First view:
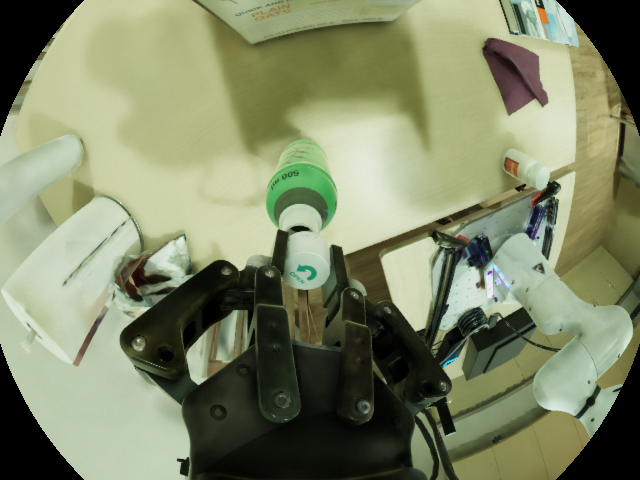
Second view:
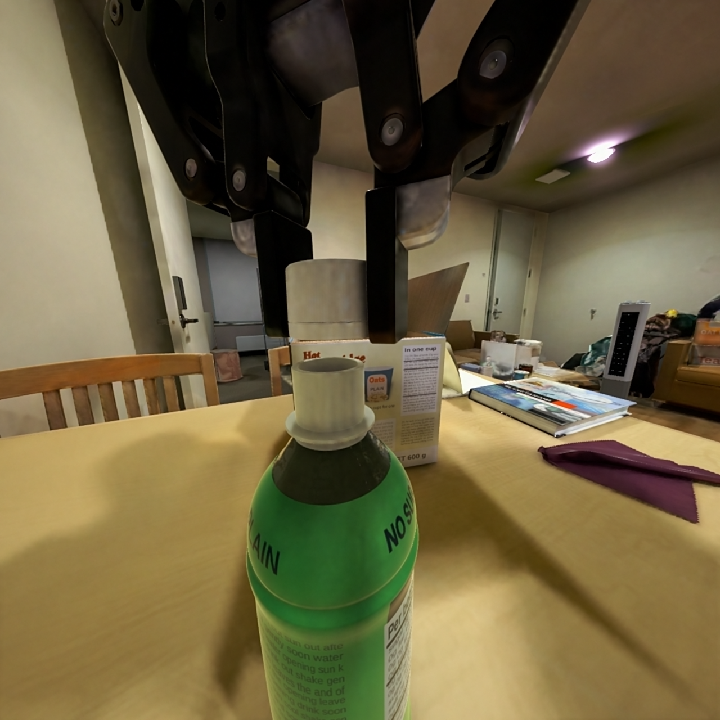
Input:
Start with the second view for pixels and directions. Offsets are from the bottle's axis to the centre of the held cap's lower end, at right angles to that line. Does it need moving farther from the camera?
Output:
Yes.
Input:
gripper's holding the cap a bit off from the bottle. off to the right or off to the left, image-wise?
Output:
to the right
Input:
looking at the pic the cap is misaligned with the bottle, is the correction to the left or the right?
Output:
to the left
